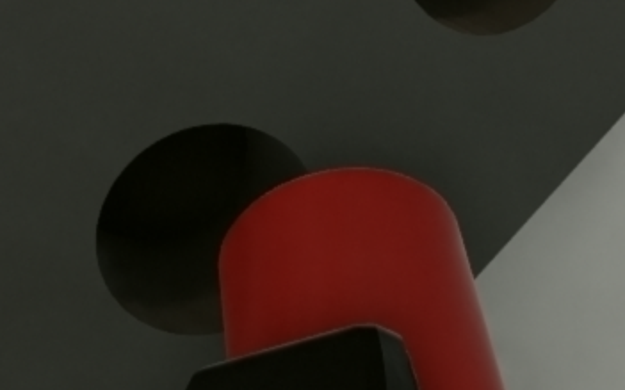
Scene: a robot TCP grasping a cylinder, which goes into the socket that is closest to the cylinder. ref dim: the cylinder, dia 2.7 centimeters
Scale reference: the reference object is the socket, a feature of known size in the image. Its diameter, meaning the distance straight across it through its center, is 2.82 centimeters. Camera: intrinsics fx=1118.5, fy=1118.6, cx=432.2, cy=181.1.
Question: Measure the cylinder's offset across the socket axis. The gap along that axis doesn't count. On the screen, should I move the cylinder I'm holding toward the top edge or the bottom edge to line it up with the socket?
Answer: bottom
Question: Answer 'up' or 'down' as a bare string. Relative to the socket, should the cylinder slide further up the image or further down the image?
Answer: down
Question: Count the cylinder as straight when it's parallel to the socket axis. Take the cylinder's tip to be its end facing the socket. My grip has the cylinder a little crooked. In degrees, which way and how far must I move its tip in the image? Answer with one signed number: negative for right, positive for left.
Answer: 12°
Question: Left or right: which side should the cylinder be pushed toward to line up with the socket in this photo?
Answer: left
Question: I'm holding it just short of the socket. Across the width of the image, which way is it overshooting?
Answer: To the right.
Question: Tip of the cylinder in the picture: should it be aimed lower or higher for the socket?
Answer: lower
